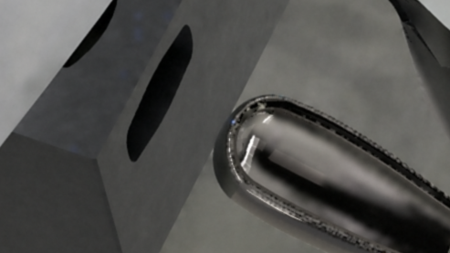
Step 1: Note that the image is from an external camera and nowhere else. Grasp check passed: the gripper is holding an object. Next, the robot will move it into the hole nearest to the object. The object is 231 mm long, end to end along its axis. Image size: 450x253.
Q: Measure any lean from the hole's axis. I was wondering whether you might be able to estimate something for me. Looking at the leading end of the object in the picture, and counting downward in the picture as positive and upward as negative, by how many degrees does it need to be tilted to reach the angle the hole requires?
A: +10.1°
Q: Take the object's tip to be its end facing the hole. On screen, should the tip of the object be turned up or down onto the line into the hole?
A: down
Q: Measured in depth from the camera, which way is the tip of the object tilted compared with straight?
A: Toward the camera
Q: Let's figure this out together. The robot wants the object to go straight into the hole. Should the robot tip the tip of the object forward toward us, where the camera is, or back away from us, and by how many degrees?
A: Back away from us, 20.4 degrees.
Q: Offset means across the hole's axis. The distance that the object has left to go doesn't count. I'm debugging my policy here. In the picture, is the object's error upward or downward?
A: Downward
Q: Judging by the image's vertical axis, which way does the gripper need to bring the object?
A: Up
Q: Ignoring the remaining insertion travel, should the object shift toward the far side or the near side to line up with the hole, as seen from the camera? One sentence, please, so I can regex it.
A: It should shift toward the far side.
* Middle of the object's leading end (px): (221, 127)
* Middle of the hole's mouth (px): (160, 93)
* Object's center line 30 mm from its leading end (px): (386, 216)
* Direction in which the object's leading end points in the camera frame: [-0.88, -0.47, -0.08]
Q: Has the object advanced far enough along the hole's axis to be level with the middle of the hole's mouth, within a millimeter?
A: No
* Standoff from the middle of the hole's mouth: 12.2 mm
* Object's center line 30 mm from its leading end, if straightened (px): (395, 185)
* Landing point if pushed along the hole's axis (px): (152, 104)
